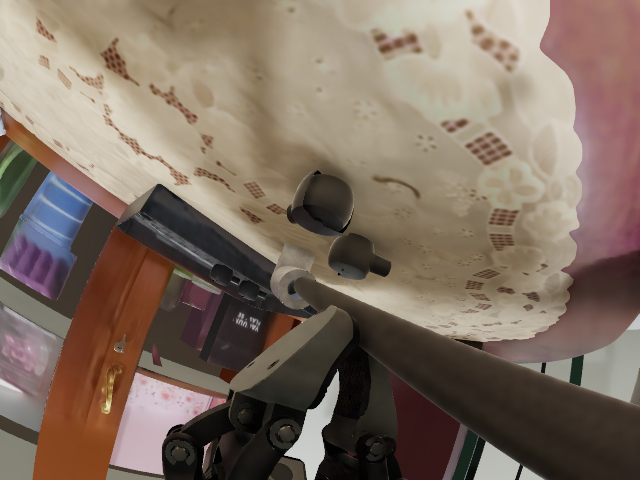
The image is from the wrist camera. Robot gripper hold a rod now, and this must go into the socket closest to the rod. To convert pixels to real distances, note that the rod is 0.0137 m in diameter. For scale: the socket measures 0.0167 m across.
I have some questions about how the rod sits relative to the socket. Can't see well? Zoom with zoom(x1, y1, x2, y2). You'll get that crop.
zoom(240, 240, 340, 340)
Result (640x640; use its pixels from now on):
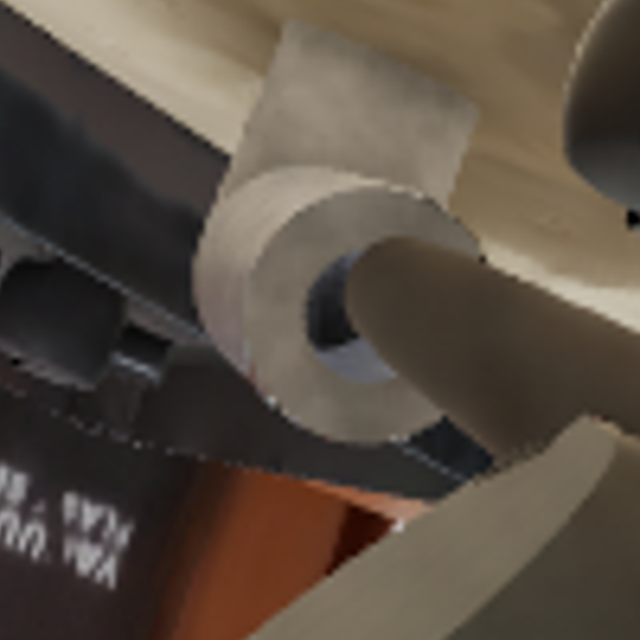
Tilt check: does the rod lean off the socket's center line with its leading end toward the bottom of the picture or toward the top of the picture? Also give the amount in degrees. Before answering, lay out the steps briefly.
Leading end at [401, 294]
50 mm back along its center line: [515, 366]
If it were straight, that would be at [546, 362]
The difference has a component of 2.0 px toward the bottom of the picture
At about 11.81 px/mm, that's 2.0 / 11.81 = 0.2 mm
Its back end leans asin(0.2 / 50) = 0° that way
So: 0°
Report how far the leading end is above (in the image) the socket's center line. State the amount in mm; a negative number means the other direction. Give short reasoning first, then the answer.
Leading end at [401, 294], socket at [371, 315]
Gap along the axis ≈ 29.1 mm
Pushed straight in, it lands at [344, 266]
Its miss has a component of 50.4 px toward the top of the picture
Scale that way ≈ 8.05 px/mm
Offset = 50.4 / 8.05 = 6.3 mm
So: 6.3
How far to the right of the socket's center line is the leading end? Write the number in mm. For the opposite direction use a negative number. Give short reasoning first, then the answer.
Leading end at [401, 294], socket at [371, 315]
Gap along the axis ≈ 29.1 mm
Pushed straight in, it lands at [344, 266]
Its miss has a component of 26.9 px to the left
Scale that way ≈ 7.93 px/mm
Offset = 26.9 / 7.93 = 3.4 mm
So: -3.4
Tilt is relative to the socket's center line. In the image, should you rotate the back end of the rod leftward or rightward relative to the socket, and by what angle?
Rightward, 3°
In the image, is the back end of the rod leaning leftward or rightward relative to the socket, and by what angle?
Leftward, 3°
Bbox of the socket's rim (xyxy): [305, 249, 436, 381]
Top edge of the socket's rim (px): [370, 248]
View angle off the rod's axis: 13°
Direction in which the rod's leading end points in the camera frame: [-0.24, 0.03, 0.97]
